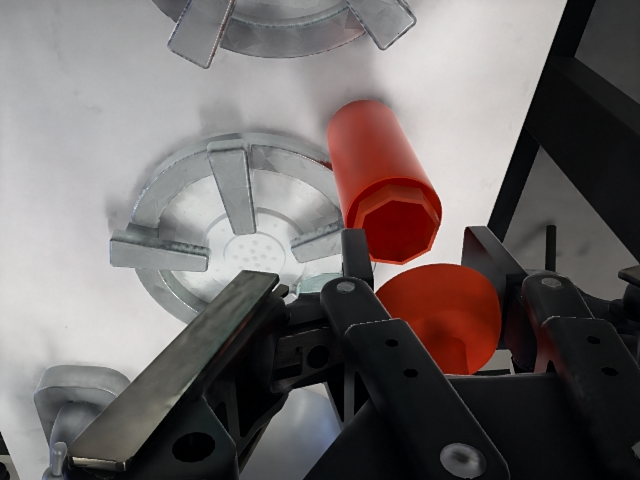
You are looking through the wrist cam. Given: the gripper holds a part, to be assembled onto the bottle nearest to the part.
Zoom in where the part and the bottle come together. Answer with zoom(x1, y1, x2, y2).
zoom(220, 70, 570, 420)
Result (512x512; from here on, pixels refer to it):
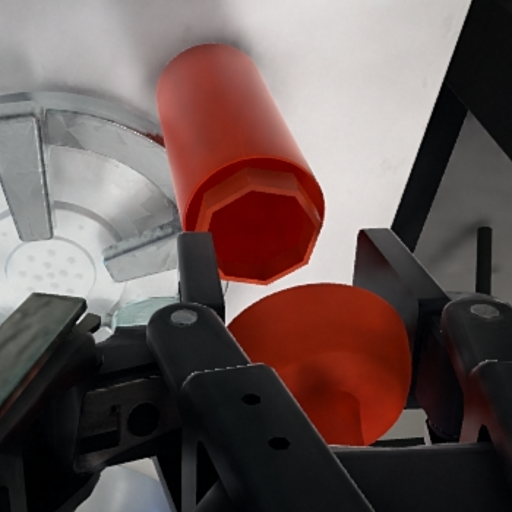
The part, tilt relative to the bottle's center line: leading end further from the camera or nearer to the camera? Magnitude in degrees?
1 deg nearer
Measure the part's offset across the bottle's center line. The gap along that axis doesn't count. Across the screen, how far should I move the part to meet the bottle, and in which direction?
3.5 mm to the left
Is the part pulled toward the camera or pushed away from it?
pulled
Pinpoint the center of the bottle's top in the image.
[258, 237]
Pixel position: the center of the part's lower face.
[308, 356]
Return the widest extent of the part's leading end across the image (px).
197
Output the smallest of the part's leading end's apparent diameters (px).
135
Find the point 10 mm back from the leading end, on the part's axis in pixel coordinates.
[319, 397]
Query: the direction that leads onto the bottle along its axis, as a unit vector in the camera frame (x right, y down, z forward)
[-0.03, -0.59, 0.81]
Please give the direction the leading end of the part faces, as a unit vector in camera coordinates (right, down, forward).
[-0.03, -0.60, 0.80]
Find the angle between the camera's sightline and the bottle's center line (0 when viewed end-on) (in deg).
37
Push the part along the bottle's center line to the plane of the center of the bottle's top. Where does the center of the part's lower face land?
[269, 217]
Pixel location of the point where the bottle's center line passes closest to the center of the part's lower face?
[294, 378]
